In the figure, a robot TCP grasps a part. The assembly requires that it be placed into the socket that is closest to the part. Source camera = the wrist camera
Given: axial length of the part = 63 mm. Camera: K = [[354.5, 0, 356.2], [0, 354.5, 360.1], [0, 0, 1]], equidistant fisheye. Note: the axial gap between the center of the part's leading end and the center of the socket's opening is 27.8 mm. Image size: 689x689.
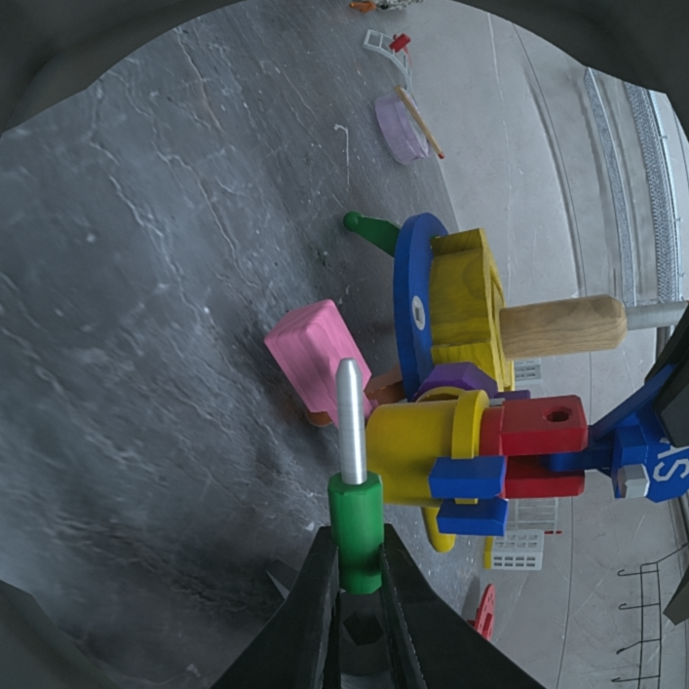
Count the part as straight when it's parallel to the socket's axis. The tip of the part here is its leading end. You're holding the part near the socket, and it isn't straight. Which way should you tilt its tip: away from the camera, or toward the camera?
away
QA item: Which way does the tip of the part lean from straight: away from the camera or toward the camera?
The tip leans 3.7° toward the camera.
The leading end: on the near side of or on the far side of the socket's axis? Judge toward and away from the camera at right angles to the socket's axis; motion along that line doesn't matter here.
near side
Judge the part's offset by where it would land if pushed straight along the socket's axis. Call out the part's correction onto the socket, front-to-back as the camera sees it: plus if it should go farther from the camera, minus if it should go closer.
+3.4 mm
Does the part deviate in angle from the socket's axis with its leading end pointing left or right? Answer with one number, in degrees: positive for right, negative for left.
-14.3
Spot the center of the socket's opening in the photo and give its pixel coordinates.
(364, 626)
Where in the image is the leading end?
(360, 581)
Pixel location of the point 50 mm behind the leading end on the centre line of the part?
(350, 414)
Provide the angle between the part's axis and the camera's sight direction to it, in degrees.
47.1°
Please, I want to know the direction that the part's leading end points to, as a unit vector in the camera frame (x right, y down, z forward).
[0.05, 0.99, 0.13]
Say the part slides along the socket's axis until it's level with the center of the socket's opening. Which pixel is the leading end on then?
(382, 627)
